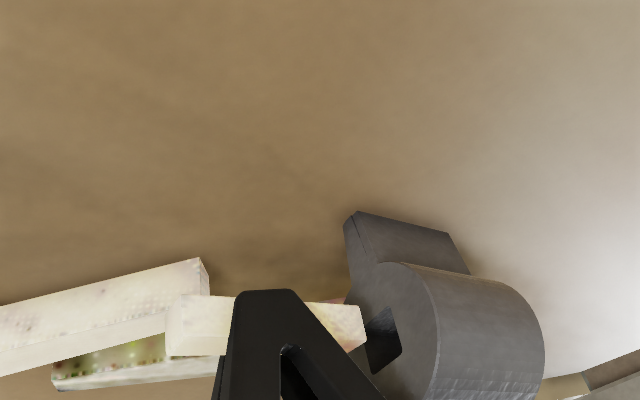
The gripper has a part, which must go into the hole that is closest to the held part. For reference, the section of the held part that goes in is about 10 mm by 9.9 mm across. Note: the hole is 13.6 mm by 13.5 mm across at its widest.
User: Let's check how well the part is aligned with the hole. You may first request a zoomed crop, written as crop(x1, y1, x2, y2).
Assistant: crop(300, 260, 440, 400)
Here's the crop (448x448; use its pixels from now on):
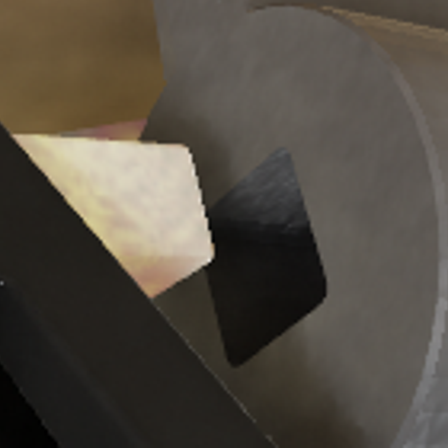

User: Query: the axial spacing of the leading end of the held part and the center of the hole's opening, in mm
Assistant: 7.0 mm

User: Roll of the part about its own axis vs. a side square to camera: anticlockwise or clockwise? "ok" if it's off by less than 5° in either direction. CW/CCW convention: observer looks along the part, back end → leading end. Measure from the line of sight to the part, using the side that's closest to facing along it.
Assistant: anticlockwise

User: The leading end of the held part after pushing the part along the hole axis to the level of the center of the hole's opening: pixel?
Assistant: x=246, y=229

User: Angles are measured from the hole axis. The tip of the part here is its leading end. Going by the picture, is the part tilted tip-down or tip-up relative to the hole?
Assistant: tip-up

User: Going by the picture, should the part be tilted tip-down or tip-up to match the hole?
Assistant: tip-down

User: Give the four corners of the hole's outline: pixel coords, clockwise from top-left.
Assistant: x=192, y=219, x=286, y=141, x=332, y=300, x=230, y=372

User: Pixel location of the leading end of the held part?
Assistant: x=177, y=222

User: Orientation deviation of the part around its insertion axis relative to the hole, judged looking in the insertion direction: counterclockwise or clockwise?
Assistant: clockwise

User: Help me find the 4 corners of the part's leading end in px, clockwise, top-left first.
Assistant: x=137, y=186, x=192, y=141, x=220, y=260, x=162, y=302

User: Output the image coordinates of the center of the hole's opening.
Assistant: x=258, y=257

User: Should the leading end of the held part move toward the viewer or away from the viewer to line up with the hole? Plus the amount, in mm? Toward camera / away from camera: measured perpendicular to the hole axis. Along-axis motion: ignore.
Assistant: toward, 1.7 mm

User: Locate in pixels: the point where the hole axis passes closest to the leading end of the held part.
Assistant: x=188, y=250
